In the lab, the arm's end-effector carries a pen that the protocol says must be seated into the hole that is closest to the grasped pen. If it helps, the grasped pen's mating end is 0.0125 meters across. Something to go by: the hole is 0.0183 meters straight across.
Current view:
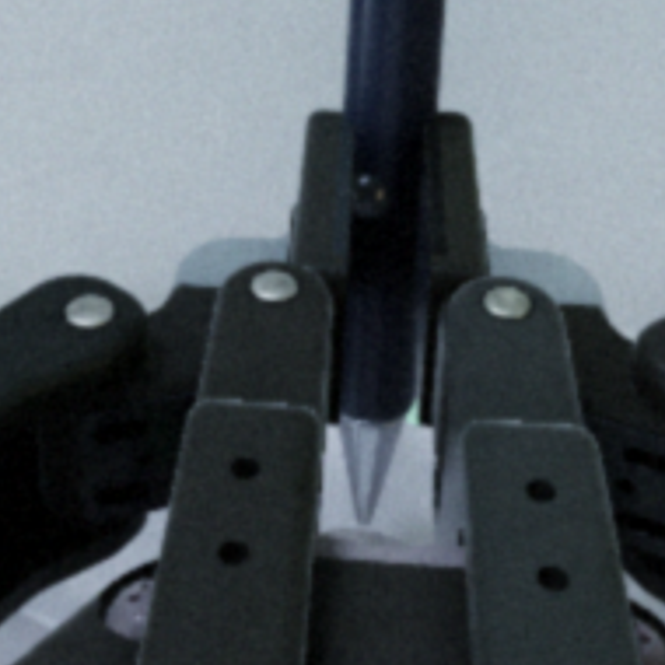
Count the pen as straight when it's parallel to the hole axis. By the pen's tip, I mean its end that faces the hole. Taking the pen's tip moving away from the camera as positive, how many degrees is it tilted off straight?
9.8°
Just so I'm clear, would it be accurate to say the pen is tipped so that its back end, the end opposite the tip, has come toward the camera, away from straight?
Yes
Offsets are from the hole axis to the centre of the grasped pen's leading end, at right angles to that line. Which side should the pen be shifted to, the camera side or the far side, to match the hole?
The camera side, 2.8 mm.
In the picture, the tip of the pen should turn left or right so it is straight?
left
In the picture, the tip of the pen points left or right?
right
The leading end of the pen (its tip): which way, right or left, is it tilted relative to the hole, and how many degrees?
Right, 2.3°
